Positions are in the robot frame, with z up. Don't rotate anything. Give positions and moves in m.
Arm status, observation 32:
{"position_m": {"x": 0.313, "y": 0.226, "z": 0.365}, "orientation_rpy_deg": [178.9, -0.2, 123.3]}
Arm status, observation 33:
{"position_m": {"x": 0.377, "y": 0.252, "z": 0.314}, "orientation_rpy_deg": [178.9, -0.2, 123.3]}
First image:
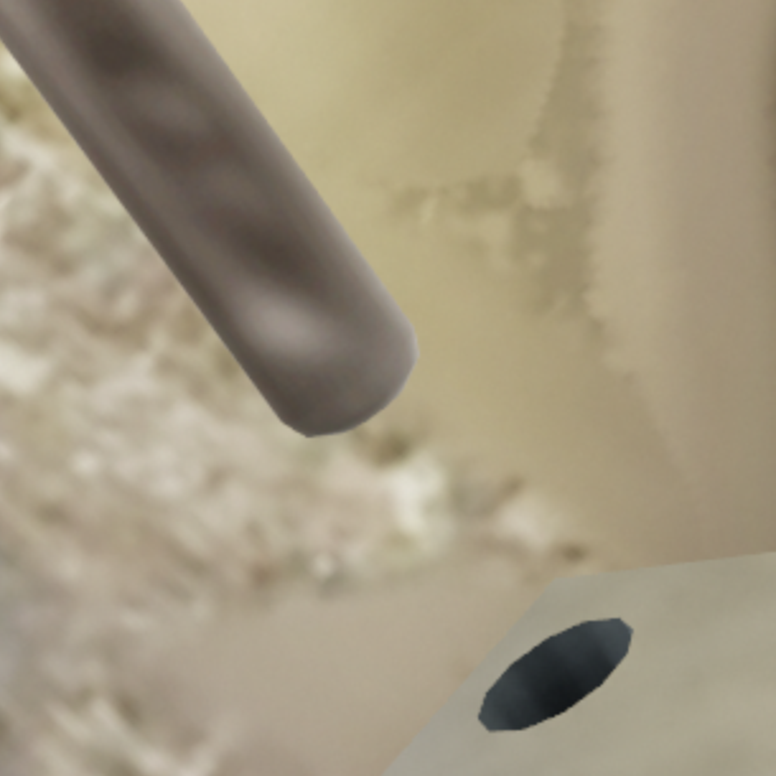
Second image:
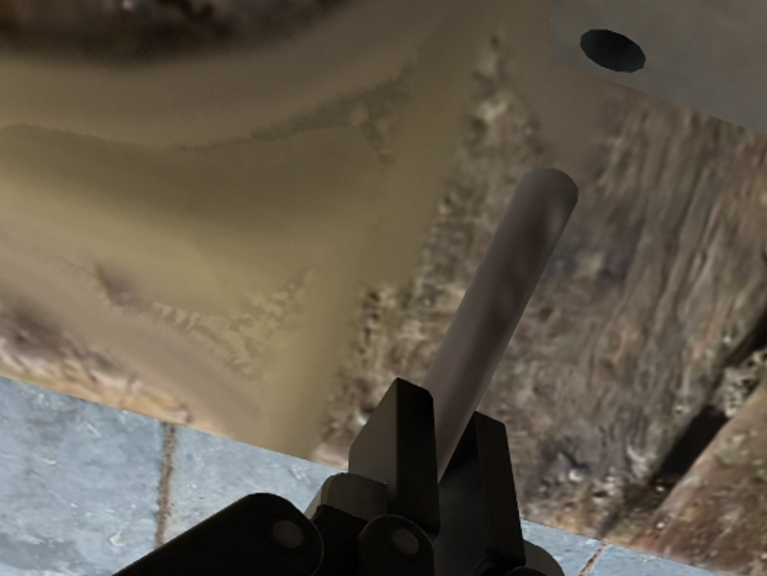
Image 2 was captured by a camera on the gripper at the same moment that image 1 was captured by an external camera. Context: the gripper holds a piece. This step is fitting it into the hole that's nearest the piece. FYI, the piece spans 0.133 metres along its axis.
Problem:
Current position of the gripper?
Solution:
{"x": 0.377, "y": 0.252, "z": 0.314}
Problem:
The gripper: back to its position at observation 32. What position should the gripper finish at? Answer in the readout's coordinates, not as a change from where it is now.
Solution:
{"x": 0.313, "y": 0.226, "z": 0.365}
